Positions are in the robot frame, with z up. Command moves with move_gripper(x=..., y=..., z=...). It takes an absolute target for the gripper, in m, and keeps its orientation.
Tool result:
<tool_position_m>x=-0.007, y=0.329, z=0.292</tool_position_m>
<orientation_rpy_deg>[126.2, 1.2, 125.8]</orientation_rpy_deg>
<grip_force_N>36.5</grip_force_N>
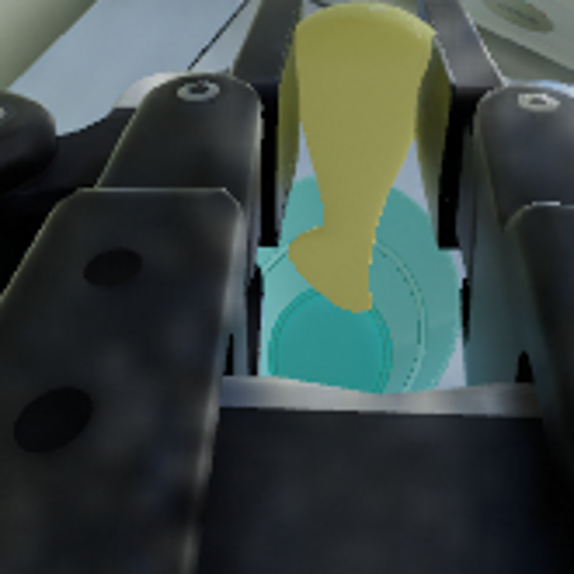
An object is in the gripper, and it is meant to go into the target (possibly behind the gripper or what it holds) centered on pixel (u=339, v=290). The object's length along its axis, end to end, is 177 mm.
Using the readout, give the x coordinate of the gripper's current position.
-0.007
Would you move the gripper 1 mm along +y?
move_gripper(x=-0.007, y=0.330, z=0.292)
